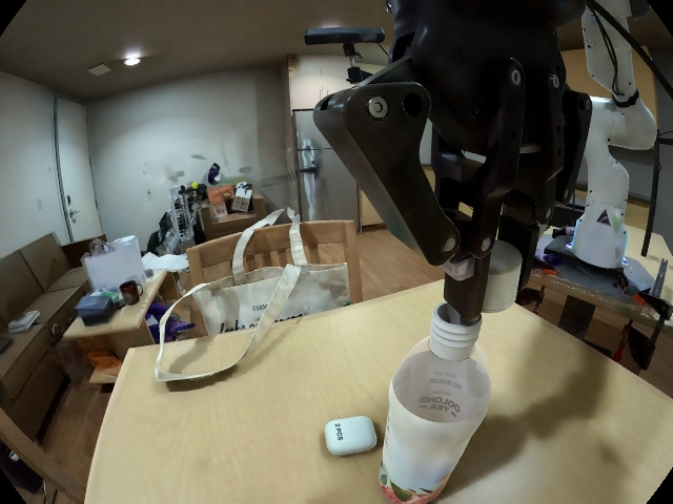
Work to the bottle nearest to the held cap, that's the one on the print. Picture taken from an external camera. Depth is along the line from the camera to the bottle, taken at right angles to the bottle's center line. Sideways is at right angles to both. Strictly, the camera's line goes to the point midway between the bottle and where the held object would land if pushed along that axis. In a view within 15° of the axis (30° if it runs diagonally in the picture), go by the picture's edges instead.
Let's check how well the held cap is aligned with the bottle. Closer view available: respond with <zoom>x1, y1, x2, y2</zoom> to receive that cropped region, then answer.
<zoom>390, 220, 550, 380</zoom>
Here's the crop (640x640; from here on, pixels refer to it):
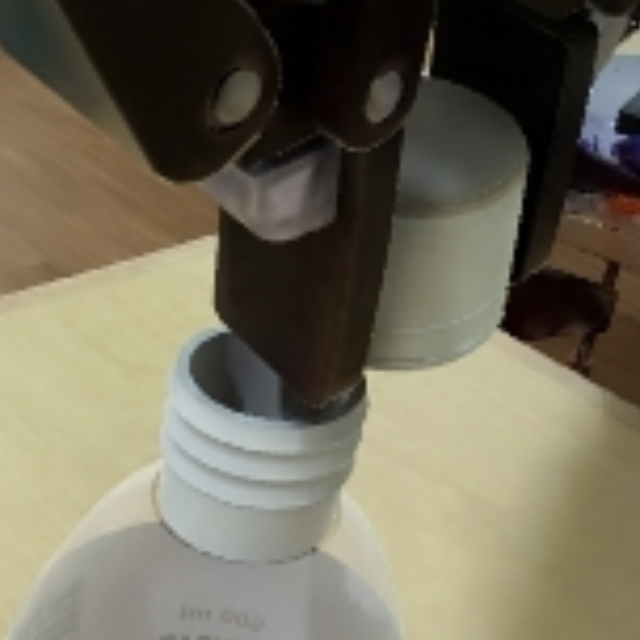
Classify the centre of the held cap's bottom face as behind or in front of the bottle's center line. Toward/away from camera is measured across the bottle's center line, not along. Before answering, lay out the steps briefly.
Bottom at [387, 287], bottle at [271, 371]
Gap along the axis ≈ 9.0 mm
Pushed straight on, it lands at [375, 347]
Its miss has a component of 41.2 px away from the viewer
Scale that way ≈ 3.96 px/mm
Offset = 41.2 / 3.96 = 10.4 mm
So: Behind
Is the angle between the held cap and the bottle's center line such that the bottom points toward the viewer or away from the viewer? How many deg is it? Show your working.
If it were straight, the held cap would be seen about 63° from end-on
It's seen about 51° from end-on
Its rear end leans 63 - 51 = 12° toward the viewer, so its bottom points away from the viewer
So: 12° away
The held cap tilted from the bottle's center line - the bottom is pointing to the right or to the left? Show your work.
Bottom at [387, 287]
20 mm back along its center line: [403, 156]
If it were straight, that would be at [411, 141]
The difference has a component of 7.1 px to the left
At about 7.91 px/mm, that's 7.1 / 7.91 = 0.9 mm
Its rear end leans asin(0.9 / 20) = 3° that way, so its bottom points to the right
So: Right
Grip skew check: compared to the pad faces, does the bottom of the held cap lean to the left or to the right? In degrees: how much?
0°
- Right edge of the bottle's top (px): [367, 388]
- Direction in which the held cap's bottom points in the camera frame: [0.20, 0.86, 0.48]
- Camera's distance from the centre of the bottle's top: 14.4 cm
